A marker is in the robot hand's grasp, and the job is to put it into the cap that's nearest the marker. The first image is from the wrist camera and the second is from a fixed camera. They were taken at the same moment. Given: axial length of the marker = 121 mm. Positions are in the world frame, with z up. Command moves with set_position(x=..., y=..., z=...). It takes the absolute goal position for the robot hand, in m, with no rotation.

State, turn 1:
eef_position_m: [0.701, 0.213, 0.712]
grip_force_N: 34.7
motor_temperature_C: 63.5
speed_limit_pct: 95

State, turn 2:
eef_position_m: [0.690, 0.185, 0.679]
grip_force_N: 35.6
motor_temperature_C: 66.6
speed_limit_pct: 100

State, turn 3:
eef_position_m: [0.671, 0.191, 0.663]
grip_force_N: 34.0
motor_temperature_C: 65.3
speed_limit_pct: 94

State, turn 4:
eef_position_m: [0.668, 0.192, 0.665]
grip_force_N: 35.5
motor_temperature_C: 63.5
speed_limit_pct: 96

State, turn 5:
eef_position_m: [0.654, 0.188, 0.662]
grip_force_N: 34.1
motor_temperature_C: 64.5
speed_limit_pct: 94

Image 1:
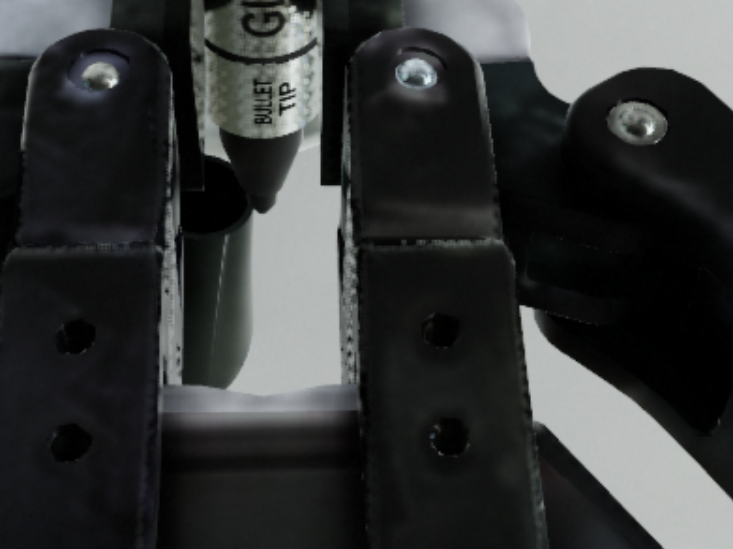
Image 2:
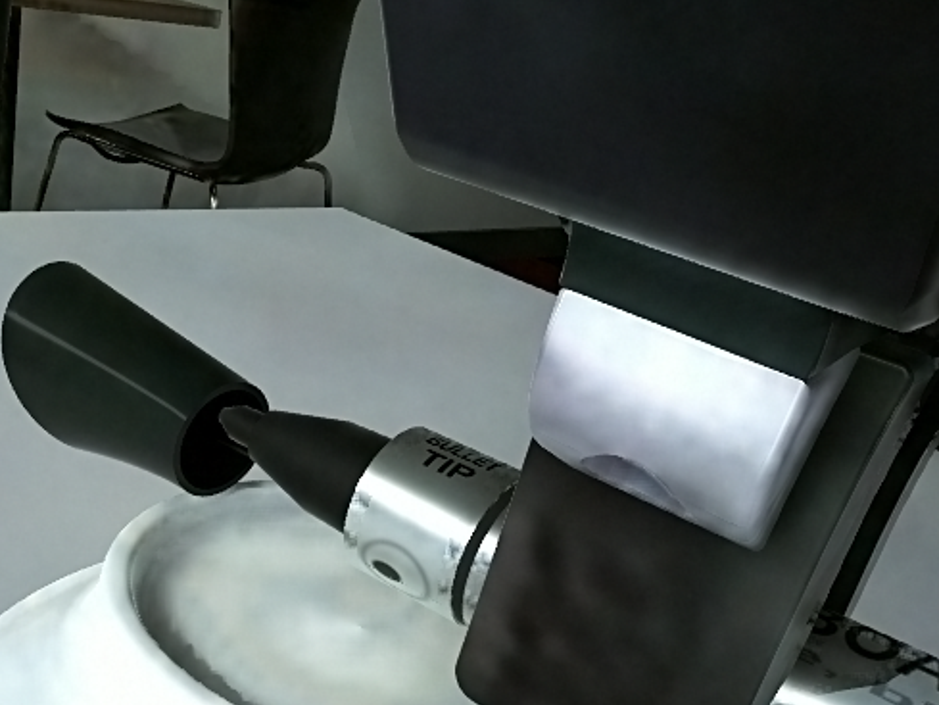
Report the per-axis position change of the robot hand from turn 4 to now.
[-0.014, -0.004, -0.003]

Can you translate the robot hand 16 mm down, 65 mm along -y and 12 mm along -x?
set_position(x=0.642, y=0.123, z=0.646)
